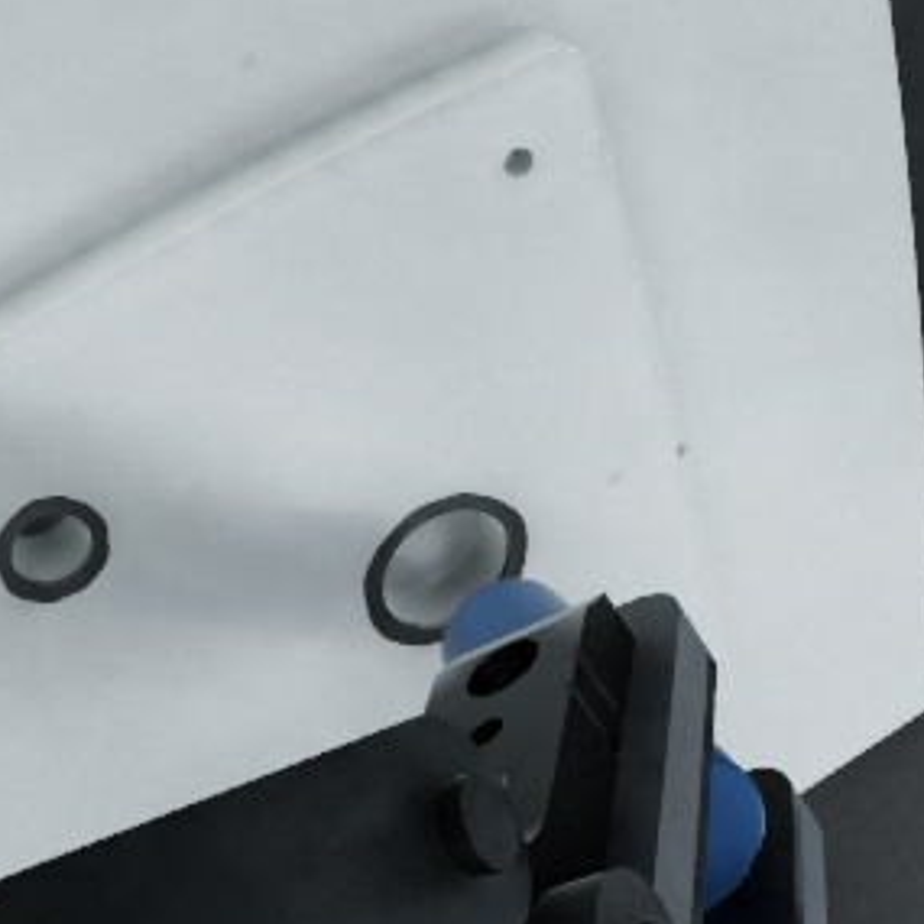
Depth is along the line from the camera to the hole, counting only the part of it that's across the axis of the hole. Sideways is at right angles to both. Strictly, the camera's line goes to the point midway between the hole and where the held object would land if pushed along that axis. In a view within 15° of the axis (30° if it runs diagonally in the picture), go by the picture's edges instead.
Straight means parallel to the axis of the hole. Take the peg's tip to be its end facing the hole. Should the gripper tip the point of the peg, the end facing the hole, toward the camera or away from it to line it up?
Toward the camera
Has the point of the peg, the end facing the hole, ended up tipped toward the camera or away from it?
Away from it
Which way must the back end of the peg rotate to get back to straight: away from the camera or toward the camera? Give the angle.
Away from the camera, 22°
